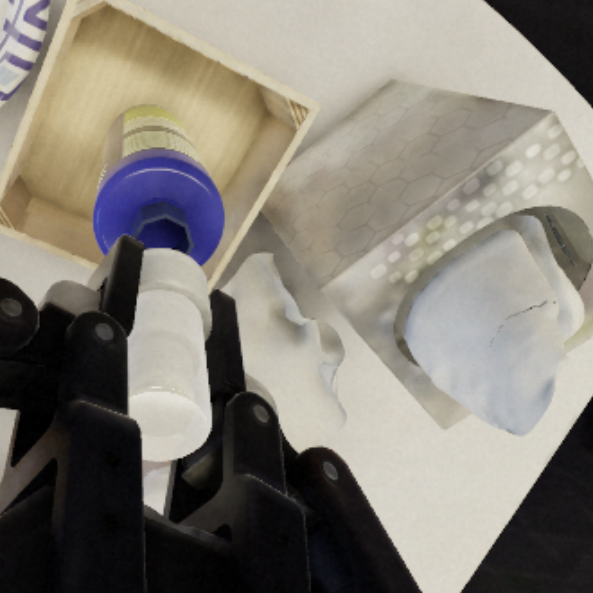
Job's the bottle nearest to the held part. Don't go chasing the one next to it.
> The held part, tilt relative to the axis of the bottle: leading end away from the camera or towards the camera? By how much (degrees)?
4° towards
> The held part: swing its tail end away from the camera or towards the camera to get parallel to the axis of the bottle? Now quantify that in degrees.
4° towards
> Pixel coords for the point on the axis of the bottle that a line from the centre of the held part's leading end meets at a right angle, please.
(170, 290)
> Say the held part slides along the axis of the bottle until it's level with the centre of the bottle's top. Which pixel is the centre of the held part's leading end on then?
(153, 244)
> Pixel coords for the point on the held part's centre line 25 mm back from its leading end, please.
(159, 345)
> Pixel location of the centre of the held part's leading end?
(159, 290)
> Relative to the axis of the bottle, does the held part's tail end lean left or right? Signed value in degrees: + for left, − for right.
4
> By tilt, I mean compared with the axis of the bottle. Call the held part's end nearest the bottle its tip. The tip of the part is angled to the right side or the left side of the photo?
It is angled to the right side.
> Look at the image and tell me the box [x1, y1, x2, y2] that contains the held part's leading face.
[111, 247, 207, 329]
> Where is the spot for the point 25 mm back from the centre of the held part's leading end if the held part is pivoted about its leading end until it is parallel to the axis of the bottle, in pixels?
(165, 338)
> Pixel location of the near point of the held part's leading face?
(152, 247)
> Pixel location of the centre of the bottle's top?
(162, 244)
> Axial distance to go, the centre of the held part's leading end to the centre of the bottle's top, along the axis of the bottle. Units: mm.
33.9 mm
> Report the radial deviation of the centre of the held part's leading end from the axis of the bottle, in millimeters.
3.1
